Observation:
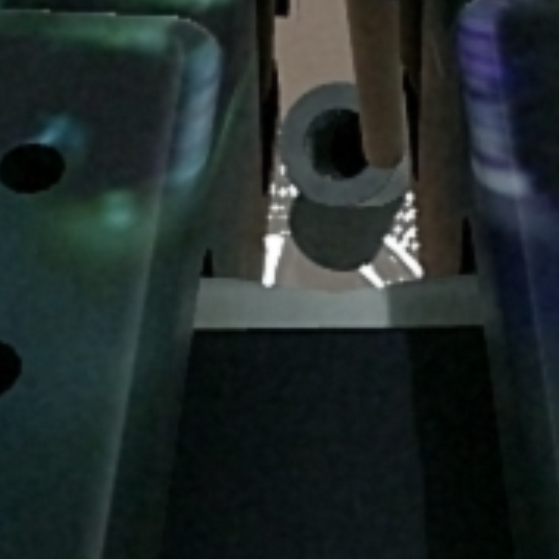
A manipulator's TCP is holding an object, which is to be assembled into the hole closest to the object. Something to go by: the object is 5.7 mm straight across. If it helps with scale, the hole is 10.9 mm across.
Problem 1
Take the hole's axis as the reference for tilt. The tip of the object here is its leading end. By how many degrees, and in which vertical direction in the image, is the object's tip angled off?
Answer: 7° down
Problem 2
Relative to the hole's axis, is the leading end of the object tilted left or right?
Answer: Left
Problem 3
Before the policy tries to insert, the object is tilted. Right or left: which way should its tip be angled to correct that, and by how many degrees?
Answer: Right, 5 degrees
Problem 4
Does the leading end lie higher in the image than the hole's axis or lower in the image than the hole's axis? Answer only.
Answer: Lower
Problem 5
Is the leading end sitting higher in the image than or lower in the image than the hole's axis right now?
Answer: Lower
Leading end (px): (384, 148)
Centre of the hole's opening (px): (339, 144)
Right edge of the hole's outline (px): (375, 143)
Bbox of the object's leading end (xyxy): [363, 127, 405, 169]
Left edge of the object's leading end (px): (363, 148)
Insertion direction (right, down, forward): [0.06, 0.19, 0.98]
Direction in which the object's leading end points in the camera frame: [-0.02, 0.31, 0.95]
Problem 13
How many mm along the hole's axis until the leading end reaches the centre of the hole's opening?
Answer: Can't tell exactly when looking along the axis: about 3 to 38 mm. A look from the side would settle it.
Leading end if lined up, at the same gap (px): (313, 138)
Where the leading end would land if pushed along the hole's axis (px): (403, 153)
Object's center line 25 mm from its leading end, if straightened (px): (365, 144)
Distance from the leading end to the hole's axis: 10 mm
